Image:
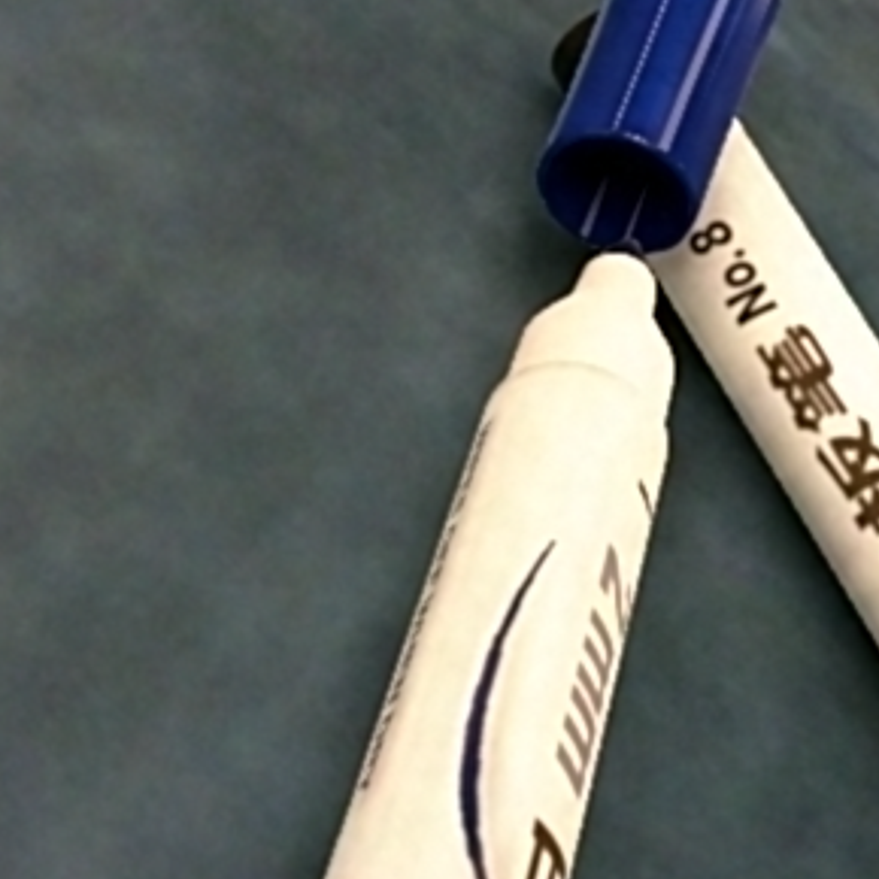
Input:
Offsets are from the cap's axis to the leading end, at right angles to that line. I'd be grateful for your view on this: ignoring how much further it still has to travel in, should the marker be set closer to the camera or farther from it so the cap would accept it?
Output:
closer
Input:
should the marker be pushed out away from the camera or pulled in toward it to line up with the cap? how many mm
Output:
pulled in toward the camera, 2.7 mm
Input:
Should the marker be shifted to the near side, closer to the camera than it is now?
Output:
Yes
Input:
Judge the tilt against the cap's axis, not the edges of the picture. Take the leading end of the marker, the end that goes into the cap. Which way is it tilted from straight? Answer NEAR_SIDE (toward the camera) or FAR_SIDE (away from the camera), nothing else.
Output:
FAR_SIDE
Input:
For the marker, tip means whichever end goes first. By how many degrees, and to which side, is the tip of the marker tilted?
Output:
3° to the left
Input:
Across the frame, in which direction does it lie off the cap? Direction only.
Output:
right
